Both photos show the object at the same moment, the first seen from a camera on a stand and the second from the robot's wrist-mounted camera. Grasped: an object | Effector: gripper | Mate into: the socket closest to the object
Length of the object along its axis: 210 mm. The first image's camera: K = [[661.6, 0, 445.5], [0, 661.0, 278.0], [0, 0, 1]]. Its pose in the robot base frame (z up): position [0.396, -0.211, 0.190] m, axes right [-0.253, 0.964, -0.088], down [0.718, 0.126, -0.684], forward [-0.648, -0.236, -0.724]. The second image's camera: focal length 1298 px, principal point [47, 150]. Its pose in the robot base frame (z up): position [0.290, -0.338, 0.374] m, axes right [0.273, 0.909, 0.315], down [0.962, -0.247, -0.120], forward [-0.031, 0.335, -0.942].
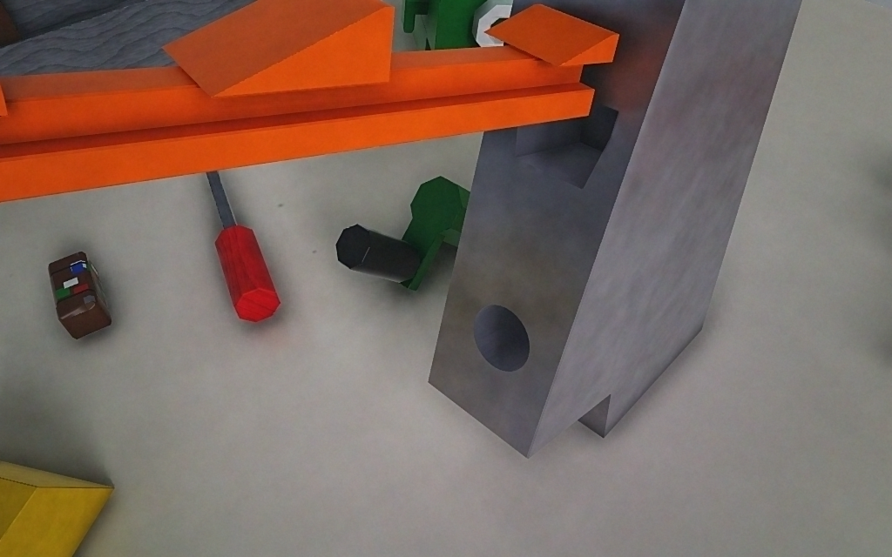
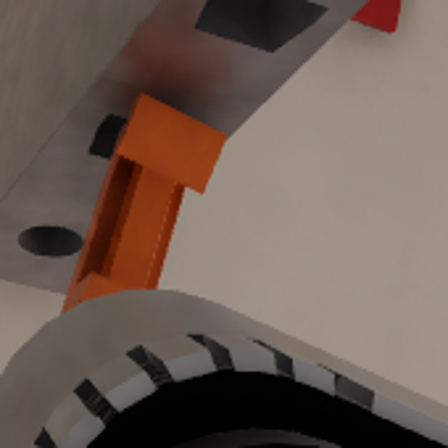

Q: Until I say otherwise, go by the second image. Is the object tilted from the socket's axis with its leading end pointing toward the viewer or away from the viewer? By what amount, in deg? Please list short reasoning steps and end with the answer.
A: If it were straight, the object would be seen about 57° from end-on
It's seen about 57° from end-on
Its tail end leans 57 - 57 = 0°
Answer: 0°

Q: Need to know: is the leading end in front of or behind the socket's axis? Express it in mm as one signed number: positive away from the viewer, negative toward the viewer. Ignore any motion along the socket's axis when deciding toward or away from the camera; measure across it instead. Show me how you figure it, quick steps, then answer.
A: The second image: leading end at [168, 129], socket at [138, 145]
The first image: leading end at [568, 61], socket at [558, 133]
Let g be the gap along the axis, d the offset away from the second image's camera, and s the offset to the right in the second image
s ≈ 6.4 mm
In the second image it looks -3.5 mm out along the axis: 0.84 g + 0.54 d - 0.01 s = -3.5
In the first image it looks -12.4 mm across the axis (down is positive): 1.0 d + 0.09 s = -12.4
Solving: g = 4.3 mm, d = -13.0 mm
Answer: -13.0

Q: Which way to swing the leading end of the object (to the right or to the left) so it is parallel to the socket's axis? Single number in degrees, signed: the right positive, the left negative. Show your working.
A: Leading end at [168, 129]
30 mm back along its center line: [132, 251]
If it were straight, that would be at [166, 257]
The difference has a component of 34.8 px to the left
At about 5.12 px/mm, that's 34.8 / 5.12 = 6.8 mm
Its tail end leans asin(6.8 / 30) = 13° that way, so its leading end points to the right
Answer: -13

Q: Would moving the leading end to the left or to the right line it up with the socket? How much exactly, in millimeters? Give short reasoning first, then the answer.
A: Leading end at [168, 129], socket at [138, 145]
Gap along the axis ≈ 4.2 mm
Pushed straight in, it lands at [169, 112]
Its miss has a component of 29.9 px to the right
Scale that way ≈ 4.68 px/mm
Offset = 29.9 / 4.68 = 6.4 mm
Answer: 6.4 mm left

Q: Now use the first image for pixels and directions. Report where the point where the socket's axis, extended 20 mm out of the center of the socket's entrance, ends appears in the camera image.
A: [496, 147]

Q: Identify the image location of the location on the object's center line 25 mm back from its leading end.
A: [457, 70]

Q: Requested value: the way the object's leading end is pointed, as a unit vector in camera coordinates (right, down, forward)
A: [0.82, -0.23, 0.53]

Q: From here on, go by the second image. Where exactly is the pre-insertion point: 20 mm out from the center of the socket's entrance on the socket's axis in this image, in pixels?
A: [135, 225]

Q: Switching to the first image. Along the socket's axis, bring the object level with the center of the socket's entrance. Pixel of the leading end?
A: [580, 60]
